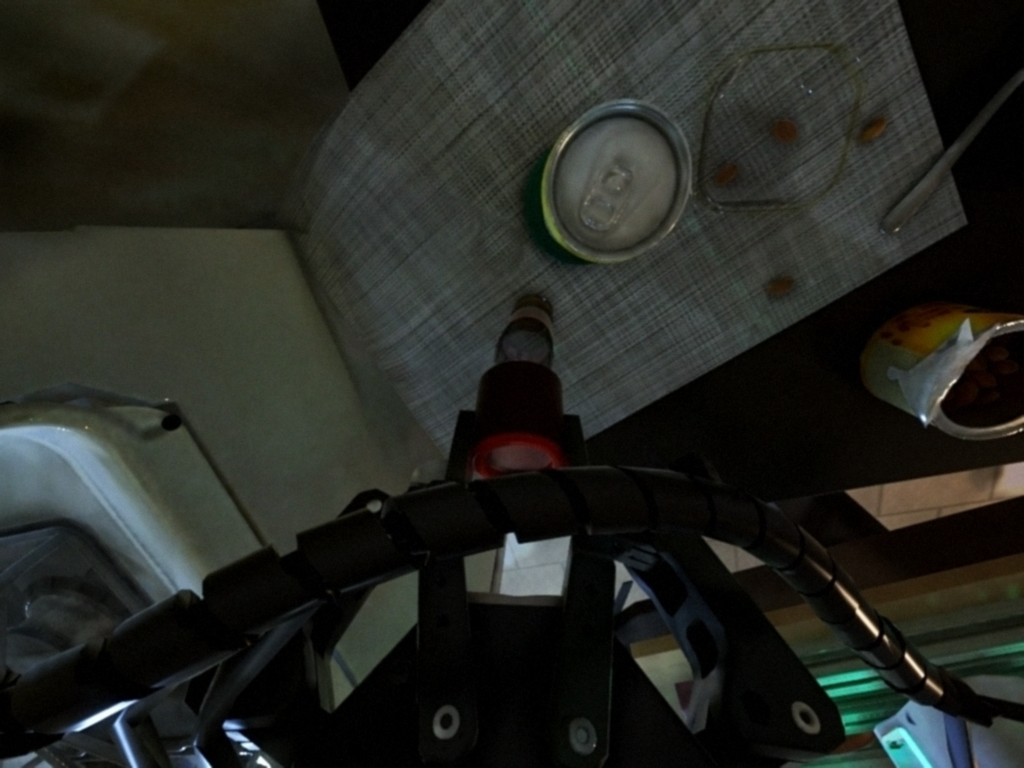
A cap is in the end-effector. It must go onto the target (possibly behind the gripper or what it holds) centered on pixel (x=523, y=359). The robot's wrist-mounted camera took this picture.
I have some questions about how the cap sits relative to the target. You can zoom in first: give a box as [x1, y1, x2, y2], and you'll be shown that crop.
[420, 300, 630, 510]
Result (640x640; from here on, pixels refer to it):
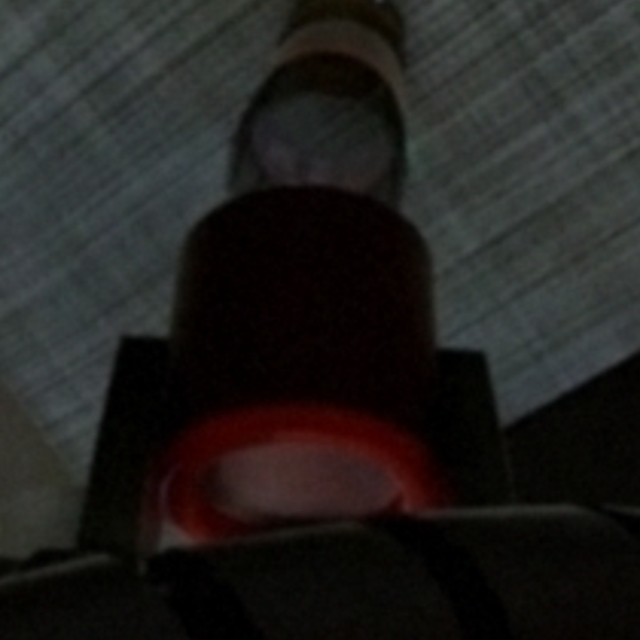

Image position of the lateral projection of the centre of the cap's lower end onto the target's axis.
(301, 261)

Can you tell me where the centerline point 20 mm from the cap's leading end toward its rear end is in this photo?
(303, 385)

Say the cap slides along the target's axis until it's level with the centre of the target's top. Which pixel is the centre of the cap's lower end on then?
(318, 193)

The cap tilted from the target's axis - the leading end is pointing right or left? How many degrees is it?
7° left

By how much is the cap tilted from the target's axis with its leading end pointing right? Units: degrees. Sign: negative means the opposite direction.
-7

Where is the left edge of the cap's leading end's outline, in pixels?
(174, 265)

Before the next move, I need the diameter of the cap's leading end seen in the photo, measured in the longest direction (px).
257

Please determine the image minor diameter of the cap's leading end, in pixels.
172

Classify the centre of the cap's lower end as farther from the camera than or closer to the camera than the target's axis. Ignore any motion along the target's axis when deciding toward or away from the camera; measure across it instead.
farther

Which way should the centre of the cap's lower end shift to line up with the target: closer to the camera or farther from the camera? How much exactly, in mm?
2.2 mm closer

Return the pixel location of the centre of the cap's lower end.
(304, 276)

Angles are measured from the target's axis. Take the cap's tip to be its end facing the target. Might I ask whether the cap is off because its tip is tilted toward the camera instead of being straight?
Yes

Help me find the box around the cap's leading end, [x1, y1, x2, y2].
[176, 182, 433, 355]

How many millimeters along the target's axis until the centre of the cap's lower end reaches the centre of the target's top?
38.3 mm

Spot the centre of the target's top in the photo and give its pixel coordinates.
(315, 181)
